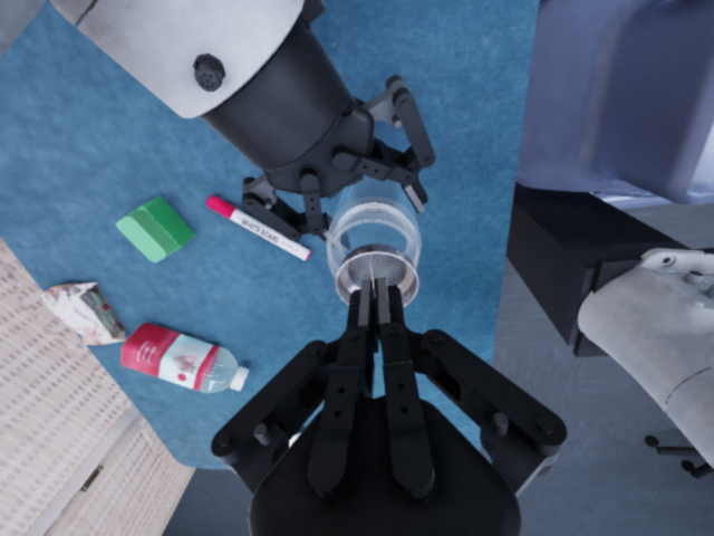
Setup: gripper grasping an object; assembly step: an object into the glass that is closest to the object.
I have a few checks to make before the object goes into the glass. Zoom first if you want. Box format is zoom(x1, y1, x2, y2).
zoom(290, 160, 440, 310)
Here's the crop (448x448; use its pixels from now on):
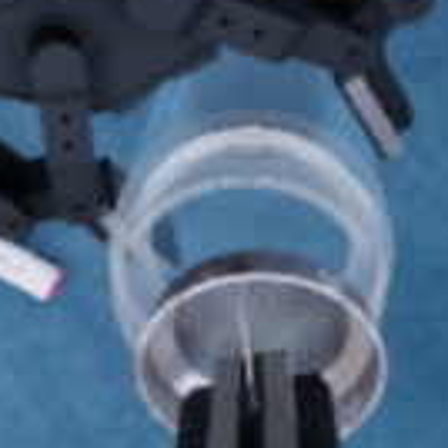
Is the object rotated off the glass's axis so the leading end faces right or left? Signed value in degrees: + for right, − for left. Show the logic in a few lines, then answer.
Leading end at (260, 329)
10 mm back along its center line: (259, 360)
If it were straight, that would be at (258, 355)
The difference has a component of 1.1 px right
At about 4.87 px/mm, that's 1.1 / 4.87 = 0.2 mm
Its rear end leans asin(0.2 / 10) = 1° that way, so its leading end points left
Answer: -1
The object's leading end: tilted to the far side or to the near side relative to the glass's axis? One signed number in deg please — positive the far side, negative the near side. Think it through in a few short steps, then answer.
If it were straight, the object would be seen about 32° from end-on
It's seen about 39° from end-on
Its rear end leans 39 - 32 = 7° to the far side, so its leading end points to the near side
Answer: -7
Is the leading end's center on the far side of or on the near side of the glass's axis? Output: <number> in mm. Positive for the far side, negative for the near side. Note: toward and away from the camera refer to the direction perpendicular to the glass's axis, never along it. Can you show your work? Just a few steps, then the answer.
Leading end at (260, 329), glass at (246, 300)
Gap along the axis ≈ 12.4 mm
Pushed straight in, it lands at (261, 301)
Its miss has a component of 0.3 px to the near side
Scale that way ≈ 3.8 px/mm
Offset = 0.3 / 3.8 = 0.1 mm
Answer: -0.1
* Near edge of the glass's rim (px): (252, 187)
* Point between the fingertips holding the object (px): (260, 410)
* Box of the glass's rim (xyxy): [125, 190, 369, 398]
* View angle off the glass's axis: 30 degrees
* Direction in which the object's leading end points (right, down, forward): [0.06, -0.63, 0.78]
